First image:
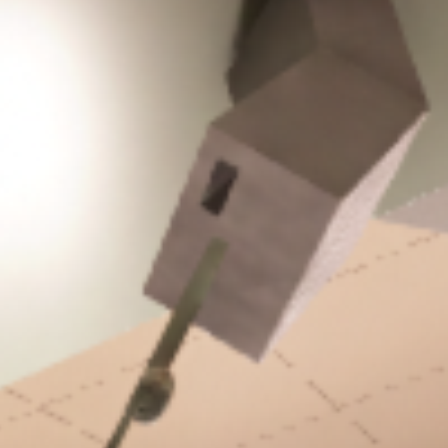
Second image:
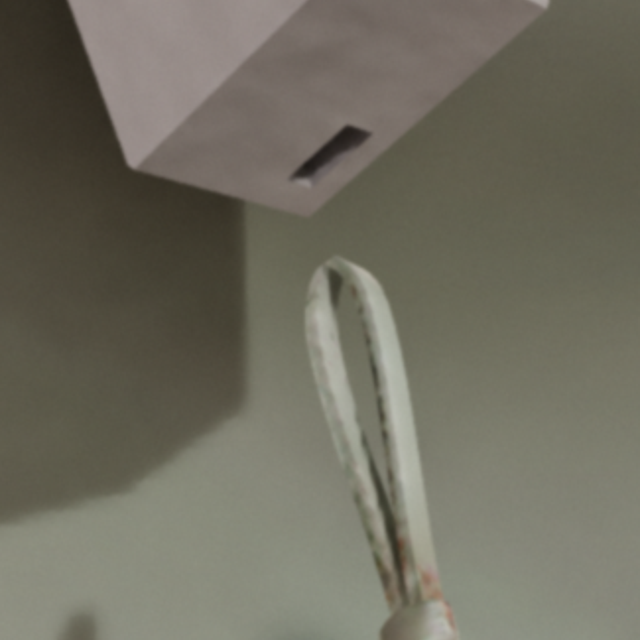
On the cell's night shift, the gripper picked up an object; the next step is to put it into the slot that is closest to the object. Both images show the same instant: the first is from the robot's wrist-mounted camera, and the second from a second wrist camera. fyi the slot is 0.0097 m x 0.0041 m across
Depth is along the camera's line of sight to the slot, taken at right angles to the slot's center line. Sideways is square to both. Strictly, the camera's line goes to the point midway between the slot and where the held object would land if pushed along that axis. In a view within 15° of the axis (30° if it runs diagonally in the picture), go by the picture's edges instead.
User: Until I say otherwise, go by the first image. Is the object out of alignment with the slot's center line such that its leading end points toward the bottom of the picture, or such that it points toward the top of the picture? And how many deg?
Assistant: 10.2° up
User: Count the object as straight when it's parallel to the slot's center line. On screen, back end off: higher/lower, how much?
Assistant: Lower, 10.2°
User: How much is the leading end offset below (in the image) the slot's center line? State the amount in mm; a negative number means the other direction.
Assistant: 7
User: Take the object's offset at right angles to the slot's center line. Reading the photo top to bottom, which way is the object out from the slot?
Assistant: Toward the bottom
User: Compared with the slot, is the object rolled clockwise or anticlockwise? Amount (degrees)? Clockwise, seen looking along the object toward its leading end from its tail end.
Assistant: 1.3° clockwise
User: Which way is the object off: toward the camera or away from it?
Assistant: Toward the camera, 3 mm.
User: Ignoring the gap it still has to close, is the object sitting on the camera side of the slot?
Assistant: Yes
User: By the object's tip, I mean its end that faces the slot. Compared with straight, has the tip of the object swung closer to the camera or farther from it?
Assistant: farther
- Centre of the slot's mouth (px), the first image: (218, 187)
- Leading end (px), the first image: (218, 248)
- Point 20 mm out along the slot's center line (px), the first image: (166, 229)
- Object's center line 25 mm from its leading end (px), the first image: (177, 329)
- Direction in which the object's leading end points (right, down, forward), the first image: [0.22, -0.57, 0.79]
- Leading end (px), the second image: (334, 269)
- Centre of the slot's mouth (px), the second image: (329, 156)
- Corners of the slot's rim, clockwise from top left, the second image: (285, 180), (347, 124), (373, 133), (312, 187)
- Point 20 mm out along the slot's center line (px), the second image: (395, 315)
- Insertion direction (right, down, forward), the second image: [-0.36, -0.87, 0.35]
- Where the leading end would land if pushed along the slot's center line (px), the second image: (281, 137)
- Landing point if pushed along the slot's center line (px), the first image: (256, 212)
